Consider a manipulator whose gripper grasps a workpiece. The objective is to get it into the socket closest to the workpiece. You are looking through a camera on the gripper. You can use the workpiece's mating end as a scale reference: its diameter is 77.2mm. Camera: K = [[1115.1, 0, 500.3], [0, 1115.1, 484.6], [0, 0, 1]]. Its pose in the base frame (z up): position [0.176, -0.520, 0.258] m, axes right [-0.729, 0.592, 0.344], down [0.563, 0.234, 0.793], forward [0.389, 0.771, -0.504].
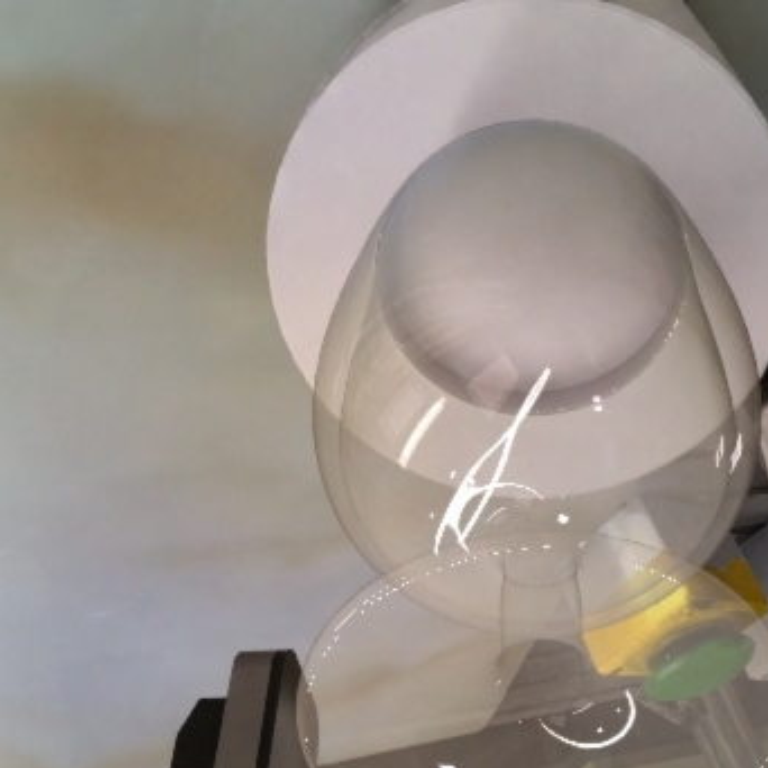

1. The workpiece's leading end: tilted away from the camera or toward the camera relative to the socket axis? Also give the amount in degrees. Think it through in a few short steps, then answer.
If it were straight, the workpiece would be seen about 23° from end-on
It's seen about 25° from end-on
Its back end leans 25 - 23 = 2° away from the camera, so its leading end points toward the camera
Answer: Toward, 2 degrees
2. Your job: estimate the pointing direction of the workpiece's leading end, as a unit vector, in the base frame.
[-0.02, 0.50, -0.87]
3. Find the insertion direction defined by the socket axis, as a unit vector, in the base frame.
[0.00, 0.53, -0.85]
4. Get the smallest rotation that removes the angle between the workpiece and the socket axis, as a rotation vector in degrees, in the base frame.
[2, -1, -1]
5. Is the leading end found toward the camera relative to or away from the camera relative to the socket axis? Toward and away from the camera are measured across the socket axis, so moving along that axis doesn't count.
Toward
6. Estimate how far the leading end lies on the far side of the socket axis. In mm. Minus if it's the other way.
-13.2
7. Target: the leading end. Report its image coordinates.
(532, 279)
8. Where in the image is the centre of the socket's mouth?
(531, 279)
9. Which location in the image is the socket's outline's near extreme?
(531, 119)
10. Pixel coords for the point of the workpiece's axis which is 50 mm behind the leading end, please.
(534, 389)
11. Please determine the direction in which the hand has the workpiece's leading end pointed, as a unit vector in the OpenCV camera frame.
[0.01, -0.58, 0.81]
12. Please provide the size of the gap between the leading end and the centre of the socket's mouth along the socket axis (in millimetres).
31.5 mm
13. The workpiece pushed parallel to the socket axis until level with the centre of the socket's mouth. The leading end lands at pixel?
(532, 230)
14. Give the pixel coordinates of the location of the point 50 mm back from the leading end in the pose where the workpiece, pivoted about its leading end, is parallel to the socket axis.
(532, 380)
